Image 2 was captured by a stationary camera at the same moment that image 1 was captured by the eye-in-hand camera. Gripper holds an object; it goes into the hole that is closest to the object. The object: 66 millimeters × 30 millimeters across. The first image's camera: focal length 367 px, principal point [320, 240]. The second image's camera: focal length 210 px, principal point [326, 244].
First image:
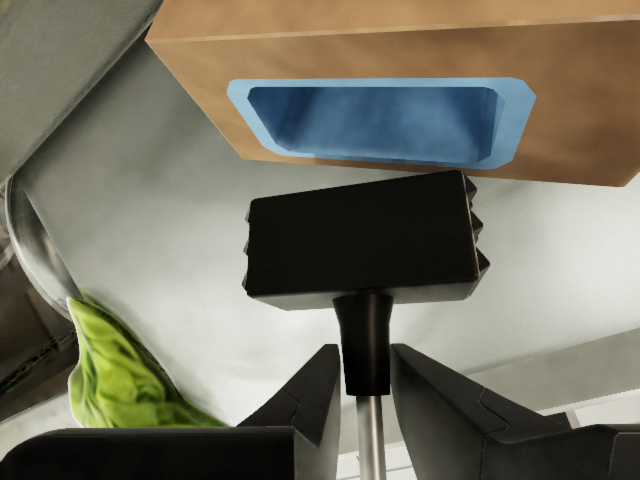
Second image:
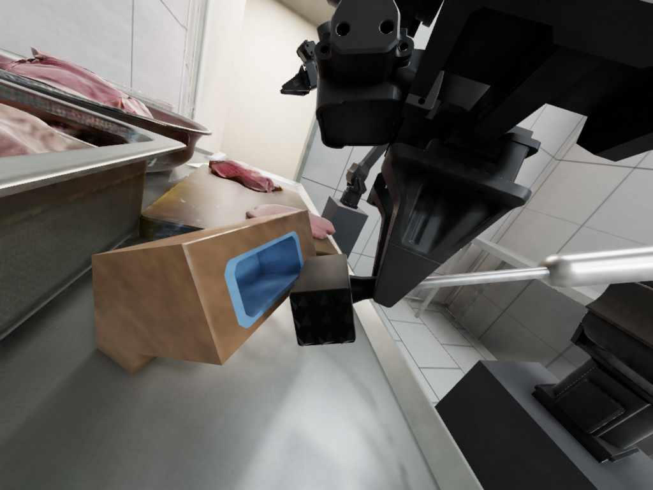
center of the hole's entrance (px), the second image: [275, 269]
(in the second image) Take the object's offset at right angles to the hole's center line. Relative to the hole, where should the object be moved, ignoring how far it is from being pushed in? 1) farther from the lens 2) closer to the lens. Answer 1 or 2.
2
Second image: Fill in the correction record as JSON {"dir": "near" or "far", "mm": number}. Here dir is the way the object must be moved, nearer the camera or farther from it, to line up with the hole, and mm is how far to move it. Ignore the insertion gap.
{"dir": "near", "mm": 4.3}
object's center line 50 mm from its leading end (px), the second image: [383, 286]
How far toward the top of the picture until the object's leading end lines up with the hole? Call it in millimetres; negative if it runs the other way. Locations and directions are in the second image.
15.5
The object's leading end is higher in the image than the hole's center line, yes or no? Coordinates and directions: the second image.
no
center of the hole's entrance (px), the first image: [367, 126]
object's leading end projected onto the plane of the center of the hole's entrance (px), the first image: [367, 157]
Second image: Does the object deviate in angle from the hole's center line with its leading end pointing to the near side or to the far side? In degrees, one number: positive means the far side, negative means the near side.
-15
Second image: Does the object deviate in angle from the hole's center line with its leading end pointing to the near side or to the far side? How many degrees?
near side, 15 deg
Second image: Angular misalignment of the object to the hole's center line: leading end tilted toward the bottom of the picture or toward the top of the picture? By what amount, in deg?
down, 3 deg
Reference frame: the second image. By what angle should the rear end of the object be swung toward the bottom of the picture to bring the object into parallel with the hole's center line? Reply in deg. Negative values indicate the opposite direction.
3
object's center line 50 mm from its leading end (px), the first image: [367, 374]
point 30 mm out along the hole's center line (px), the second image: [318, 267]
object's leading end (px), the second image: [302, 293]
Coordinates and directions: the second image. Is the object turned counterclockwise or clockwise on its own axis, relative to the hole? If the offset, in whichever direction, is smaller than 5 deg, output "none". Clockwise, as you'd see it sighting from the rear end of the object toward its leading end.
none
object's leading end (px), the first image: [357, 203]
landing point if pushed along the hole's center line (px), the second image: [279, 293]
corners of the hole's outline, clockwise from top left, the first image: [239, 86], [509, 86], [487, 164], [280, 151]
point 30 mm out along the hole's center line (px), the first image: [344, 223]
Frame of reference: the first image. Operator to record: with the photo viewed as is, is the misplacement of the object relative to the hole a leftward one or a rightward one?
Rightward
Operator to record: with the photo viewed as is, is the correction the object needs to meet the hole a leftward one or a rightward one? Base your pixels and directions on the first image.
Leftward
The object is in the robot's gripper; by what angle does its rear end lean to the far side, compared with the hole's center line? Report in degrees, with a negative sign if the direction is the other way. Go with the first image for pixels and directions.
-1
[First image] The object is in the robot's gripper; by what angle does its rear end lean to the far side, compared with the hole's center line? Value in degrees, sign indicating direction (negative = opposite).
-1
